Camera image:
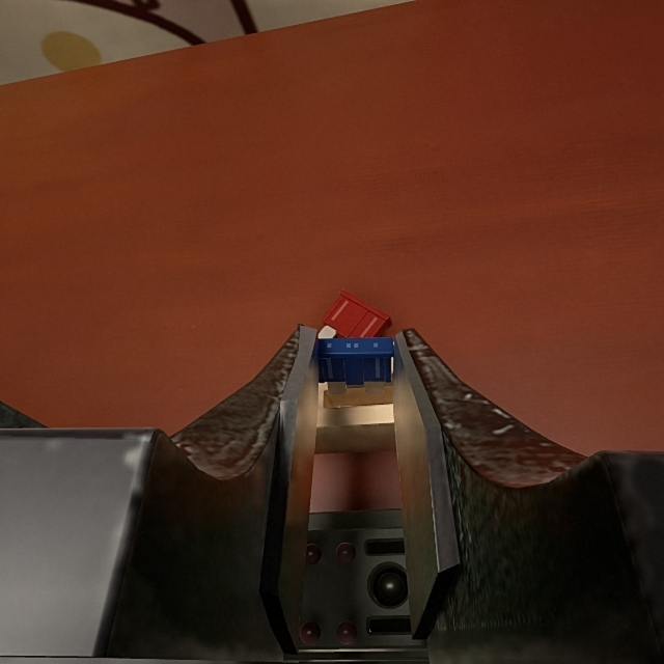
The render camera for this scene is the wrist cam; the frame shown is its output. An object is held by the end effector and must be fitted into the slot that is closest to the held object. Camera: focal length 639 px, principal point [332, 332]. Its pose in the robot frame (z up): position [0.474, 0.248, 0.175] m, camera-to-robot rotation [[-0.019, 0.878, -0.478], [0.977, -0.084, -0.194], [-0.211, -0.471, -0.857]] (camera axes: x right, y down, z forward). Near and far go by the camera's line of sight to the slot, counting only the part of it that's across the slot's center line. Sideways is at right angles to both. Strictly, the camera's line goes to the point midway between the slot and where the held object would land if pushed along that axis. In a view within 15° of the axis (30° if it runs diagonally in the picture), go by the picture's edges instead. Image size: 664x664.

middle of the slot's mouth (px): [359, 396]
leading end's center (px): [356, 393]
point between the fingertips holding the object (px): [353, 323]
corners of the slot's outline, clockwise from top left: [323, 390], [395, 385], [396, 403], [322, 408]
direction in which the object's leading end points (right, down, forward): [0.07, 0.65, 0.76]
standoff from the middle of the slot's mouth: 2.3 mm
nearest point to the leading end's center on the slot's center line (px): [357, 393]

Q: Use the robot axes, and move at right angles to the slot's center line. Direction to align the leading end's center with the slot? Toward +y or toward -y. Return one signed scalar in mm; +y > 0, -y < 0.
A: +0.4

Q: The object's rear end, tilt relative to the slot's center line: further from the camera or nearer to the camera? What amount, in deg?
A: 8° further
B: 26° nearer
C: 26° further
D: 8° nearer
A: A

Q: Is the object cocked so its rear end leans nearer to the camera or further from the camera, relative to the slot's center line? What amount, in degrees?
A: 8° further

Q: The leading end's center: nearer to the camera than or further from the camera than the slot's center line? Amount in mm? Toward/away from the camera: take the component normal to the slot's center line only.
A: 0.2 mm further

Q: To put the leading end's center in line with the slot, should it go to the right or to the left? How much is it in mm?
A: 0.3 mm right

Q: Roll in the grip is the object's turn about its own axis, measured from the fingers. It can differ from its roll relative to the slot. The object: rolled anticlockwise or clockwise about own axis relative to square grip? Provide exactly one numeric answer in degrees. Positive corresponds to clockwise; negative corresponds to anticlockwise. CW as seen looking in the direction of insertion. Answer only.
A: +1

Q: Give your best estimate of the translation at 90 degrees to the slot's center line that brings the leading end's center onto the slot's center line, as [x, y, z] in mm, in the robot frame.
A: [0.0, 0.4, 0.0]

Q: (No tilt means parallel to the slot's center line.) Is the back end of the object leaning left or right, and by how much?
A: Right, 11°

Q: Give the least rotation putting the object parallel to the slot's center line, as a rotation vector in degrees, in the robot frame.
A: [7, 12, 0]
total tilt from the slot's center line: 14°
